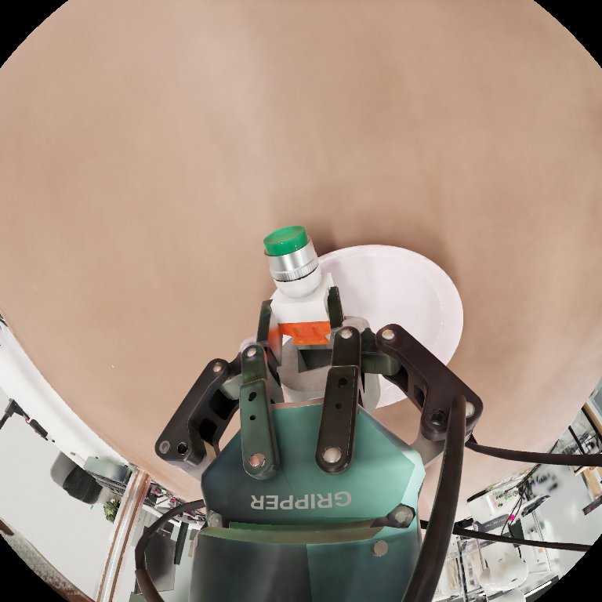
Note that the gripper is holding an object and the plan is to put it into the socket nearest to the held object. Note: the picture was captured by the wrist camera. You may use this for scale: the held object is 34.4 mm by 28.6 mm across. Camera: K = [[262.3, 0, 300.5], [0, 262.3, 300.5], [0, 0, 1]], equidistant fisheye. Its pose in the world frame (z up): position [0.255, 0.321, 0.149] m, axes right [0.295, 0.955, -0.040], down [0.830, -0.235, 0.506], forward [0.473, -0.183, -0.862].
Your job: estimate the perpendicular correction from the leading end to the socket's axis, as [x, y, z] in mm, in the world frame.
[0.0, 0.3, 4.9]
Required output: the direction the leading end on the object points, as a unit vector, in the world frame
[0.99, -0.03, -0.10]
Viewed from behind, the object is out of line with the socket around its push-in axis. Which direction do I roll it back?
Counterclockwise
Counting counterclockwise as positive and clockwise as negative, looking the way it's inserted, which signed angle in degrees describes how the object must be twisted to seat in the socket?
18°
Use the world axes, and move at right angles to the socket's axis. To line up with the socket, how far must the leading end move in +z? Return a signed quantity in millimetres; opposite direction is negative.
5
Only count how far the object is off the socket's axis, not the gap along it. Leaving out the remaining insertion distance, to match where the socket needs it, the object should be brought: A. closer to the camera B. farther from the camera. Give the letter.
A
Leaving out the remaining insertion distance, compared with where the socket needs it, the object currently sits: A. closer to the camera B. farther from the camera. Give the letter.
B
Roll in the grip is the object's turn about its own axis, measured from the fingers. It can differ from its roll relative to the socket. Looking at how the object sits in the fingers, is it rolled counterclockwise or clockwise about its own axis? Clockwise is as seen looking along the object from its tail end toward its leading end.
clockwise
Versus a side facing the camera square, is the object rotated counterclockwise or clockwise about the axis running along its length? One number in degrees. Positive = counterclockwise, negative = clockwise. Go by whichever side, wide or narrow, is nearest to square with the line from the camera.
-24
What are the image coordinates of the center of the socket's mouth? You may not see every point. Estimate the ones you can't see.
(322, 352)
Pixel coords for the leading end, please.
(320, 343)
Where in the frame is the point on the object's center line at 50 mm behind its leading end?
(300, 284)
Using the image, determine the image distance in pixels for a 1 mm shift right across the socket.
1.5
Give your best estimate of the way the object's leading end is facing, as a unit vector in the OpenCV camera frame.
[0.27, 0.78, 0.56]
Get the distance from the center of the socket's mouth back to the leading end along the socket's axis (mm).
3 mm
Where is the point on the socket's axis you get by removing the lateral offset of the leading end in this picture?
(321, 348)
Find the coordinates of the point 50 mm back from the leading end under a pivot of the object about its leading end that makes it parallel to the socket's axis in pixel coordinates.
(298, 281)
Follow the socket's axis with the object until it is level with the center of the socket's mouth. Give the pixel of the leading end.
(321, 347)
